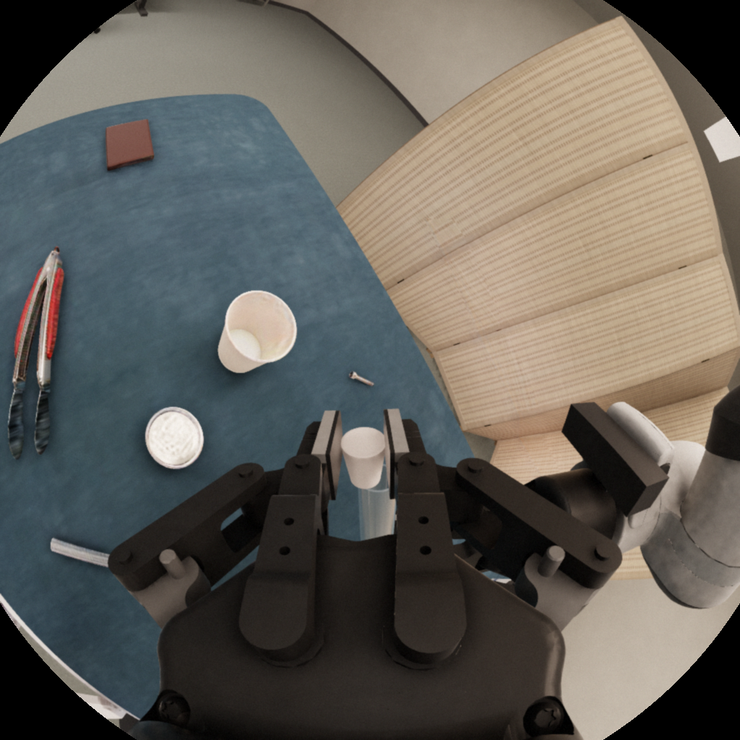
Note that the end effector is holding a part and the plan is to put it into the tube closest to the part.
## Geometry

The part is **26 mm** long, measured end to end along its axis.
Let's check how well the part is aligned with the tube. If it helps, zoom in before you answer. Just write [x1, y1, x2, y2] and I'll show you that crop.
[300, 410, 420, 530]
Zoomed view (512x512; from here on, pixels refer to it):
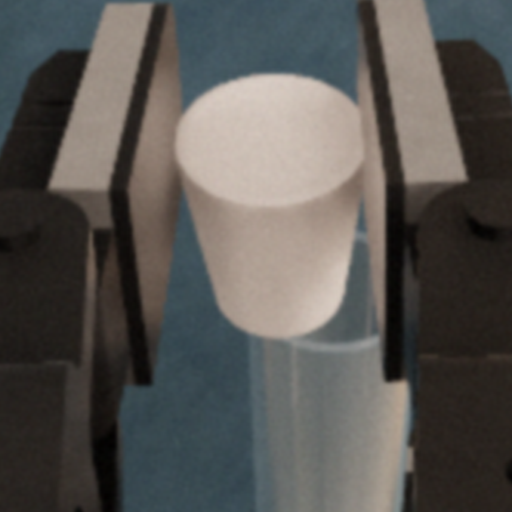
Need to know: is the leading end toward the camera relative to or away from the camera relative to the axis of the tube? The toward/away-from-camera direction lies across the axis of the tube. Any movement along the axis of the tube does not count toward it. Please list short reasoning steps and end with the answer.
Leading end at [279, 292], tube at [333, 284]
Gap along the axis ≈ 0.7 mm
Pushed straight in, it lands at [280, 296]
Its miss has a component of 11.3 px toward the camera
Scale that way ≈ 5.81 px/mm
Offset = 11.3 / 5.81 = 1.9 mm
Answer: Toward
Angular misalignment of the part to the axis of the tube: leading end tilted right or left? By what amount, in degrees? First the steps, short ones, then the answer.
Leading end at [279, 292]
20 mm back along its center line: [273, 175]
If it were straight, that would be at [277, 164]
The difference has a component of 3.5 px left
At about 9.17 px/mm, that's 3.5 / 9.17 = 0.4 mm
Its tail end leans asin(0.4 / 20) = 1° that way, so its leading end points right
Answer: Right, 1°
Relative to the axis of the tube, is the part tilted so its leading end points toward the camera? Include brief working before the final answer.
If it were straight, the part would be seen about 45° from end-on
It's seen about 40° from end-on
Its tail end leans 45 - 40 = 5° toward the camera, so its leading end points away from the camera
Answer: No
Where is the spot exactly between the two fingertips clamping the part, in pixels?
[267, 111]
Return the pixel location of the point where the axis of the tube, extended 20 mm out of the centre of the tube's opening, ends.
[335, 158]
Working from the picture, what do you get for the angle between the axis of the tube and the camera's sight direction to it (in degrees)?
45°
